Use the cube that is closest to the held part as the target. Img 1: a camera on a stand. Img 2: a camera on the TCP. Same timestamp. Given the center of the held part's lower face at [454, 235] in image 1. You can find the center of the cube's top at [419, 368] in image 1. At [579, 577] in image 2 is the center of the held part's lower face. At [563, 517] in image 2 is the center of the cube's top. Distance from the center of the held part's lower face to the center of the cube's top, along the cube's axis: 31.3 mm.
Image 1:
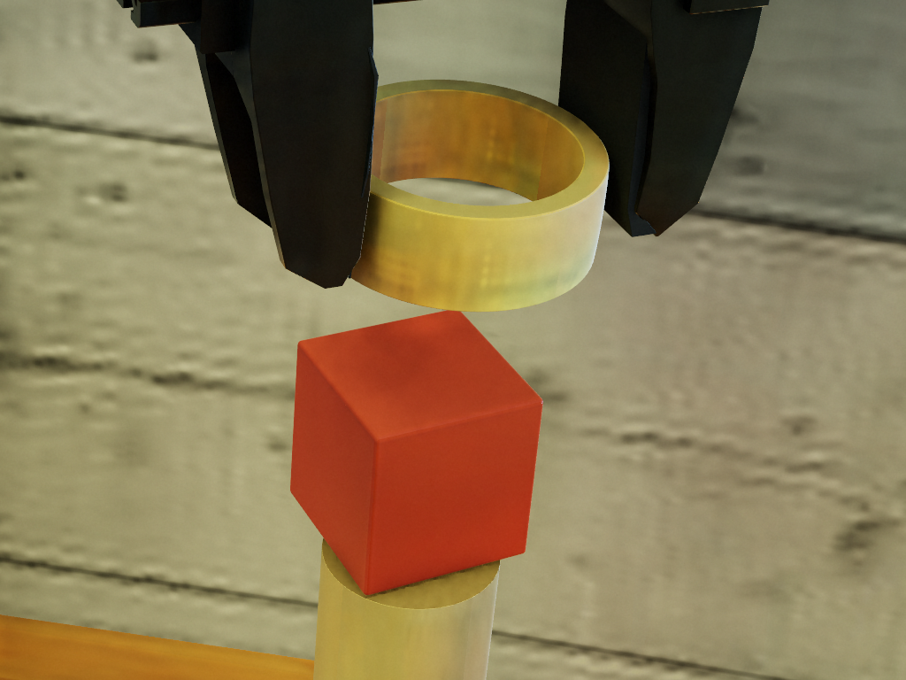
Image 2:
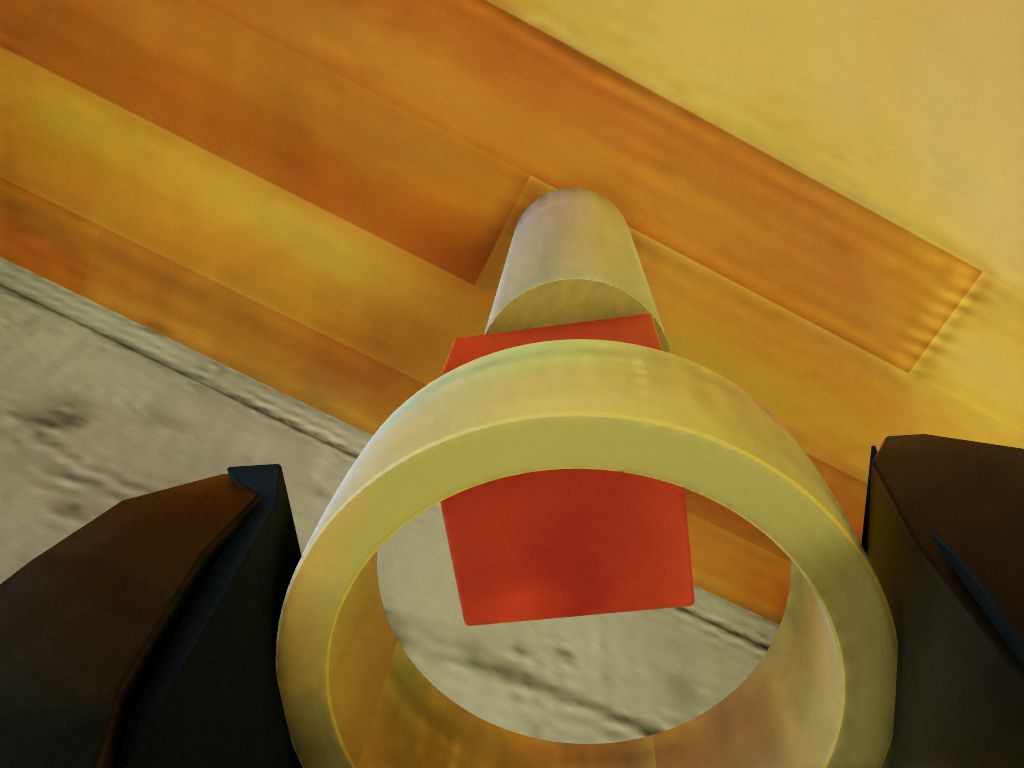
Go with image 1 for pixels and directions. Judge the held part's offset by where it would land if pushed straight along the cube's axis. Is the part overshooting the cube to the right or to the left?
right

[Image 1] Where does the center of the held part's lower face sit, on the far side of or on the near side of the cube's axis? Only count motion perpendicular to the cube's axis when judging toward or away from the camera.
Near side

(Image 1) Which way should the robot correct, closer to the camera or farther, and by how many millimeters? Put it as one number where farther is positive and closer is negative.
+11.8 mm

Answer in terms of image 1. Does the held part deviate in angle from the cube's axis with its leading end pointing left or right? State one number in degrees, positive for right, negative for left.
-1.2
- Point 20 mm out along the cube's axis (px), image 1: [429, 259]
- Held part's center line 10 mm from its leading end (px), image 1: [462, 175]
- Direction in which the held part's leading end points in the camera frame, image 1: [-0.11, 0.83, 0.55]
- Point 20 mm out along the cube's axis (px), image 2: [562, 619]
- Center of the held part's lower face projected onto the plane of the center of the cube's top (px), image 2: [576, 424]
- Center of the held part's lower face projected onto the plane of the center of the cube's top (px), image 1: [437, 413]

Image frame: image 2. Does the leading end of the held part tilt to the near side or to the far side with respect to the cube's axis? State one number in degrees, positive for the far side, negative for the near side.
1.1

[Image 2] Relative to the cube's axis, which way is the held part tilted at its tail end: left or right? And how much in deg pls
0.9 degrees left

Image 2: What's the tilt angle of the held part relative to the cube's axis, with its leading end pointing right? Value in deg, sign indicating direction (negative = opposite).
0.9
